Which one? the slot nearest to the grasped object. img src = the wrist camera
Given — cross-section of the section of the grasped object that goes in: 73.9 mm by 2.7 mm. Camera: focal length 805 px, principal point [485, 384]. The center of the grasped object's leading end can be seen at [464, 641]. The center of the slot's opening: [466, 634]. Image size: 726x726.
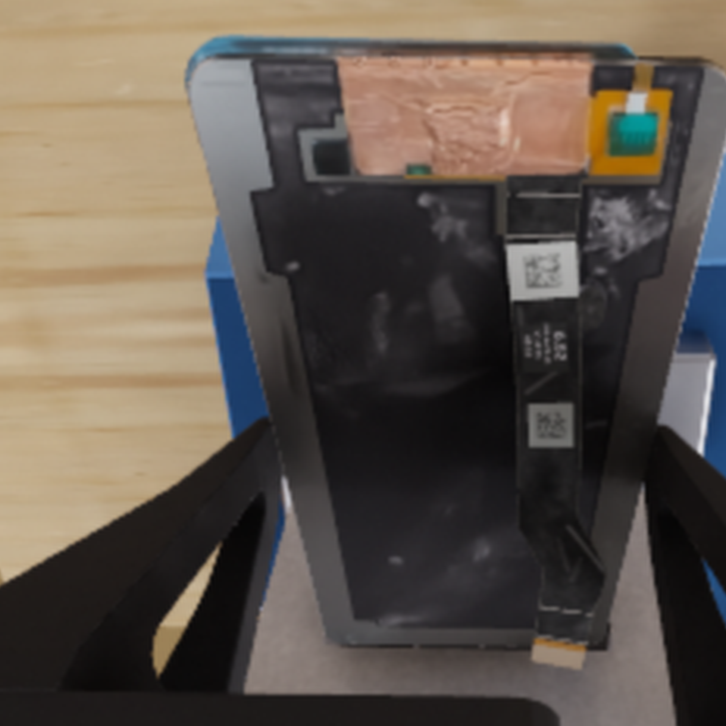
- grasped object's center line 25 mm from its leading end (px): [464, 592]
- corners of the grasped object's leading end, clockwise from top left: [336, 635], [592, 639], [592, 648], [335, 644]
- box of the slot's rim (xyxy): [321, 618, 612, 651]
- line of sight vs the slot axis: 29°
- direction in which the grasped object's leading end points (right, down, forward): [-0.02, 0.71, 0.70]
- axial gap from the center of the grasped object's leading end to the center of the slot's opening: 4.7 mm
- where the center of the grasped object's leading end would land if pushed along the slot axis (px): [465, 650]
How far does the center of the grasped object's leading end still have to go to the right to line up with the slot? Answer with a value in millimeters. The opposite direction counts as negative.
+0.8
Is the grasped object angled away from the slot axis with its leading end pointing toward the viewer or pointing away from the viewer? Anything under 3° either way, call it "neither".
neither
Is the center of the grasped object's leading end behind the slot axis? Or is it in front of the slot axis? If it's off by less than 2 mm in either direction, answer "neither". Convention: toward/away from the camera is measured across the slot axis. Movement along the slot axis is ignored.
in front
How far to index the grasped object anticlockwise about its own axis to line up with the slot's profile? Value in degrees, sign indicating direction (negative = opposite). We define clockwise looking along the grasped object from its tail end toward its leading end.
-2
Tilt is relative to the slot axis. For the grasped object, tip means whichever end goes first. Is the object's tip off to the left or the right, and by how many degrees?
The left, 4°
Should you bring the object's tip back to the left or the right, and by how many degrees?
The right, 4°
